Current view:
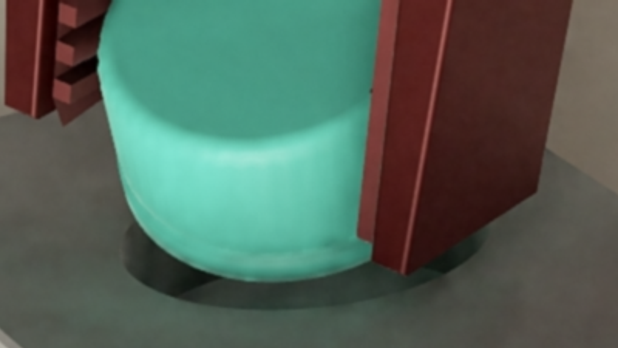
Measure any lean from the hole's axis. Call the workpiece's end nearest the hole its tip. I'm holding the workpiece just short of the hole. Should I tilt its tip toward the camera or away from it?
Toward the camera.
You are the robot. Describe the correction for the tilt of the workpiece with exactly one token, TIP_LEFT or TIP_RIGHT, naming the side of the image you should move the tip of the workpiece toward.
TIP_LEFT
